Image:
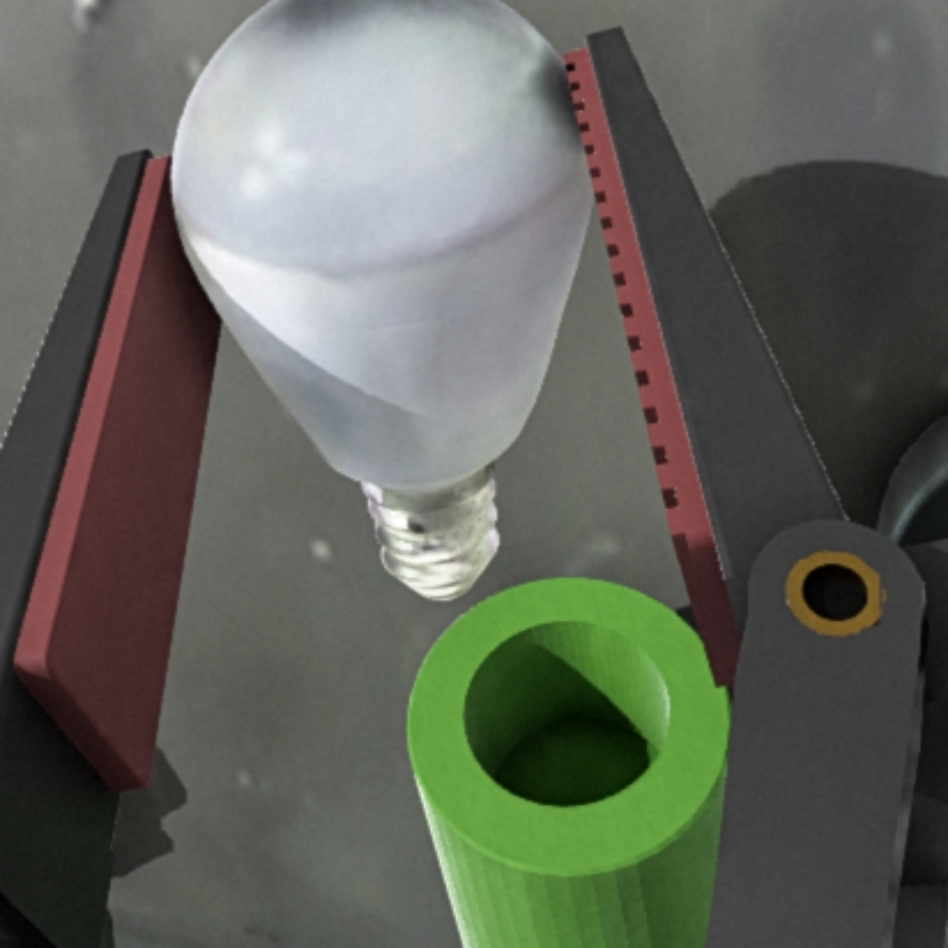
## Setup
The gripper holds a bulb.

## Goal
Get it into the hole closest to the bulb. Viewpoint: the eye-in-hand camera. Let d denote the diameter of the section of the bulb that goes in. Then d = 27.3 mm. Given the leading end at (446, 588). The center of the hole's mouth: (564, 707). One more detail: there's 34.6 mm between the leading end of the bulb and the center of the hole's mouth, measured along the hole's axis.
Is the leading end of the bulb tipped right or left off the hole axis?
left
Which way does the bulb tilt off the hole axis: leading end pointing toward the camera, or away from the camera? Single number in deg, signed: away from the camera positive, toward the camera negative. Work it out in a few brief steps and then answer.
If it were straight, the bulb would be seen about 42° from end-on
It's seen about 54° from end-on
Its rear end leans 54 - 42 = 12° away from the camera, so its leading end points toward the camera
Final answer: -12
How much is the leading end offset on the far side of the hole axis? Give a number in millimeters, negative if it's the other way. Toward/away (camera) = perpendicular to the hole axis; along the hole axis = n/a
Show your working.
Leading end at (446, 588), hole at (564, 707)
Gap along the axis ≈ 34.6 mm
Pushed straight in, it lands at (484, 746)
Its miss has a component of 21.3 px toward the camera
Scale that way ≈ 6.0 px/mm
Offset = 21.3 / 6.0 = 3.6 mm
Final answer: -3.6
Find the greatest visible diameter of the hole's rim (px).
206
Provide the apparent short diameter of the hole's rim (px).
184
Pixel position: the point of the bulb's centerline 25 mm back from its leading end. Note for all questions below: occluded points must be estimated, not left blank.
(420, 428)
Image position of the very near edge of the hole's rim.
(589, 806)
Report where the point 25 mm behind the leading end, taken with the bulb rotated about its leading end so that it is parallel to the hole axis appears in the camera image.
(414, 455)
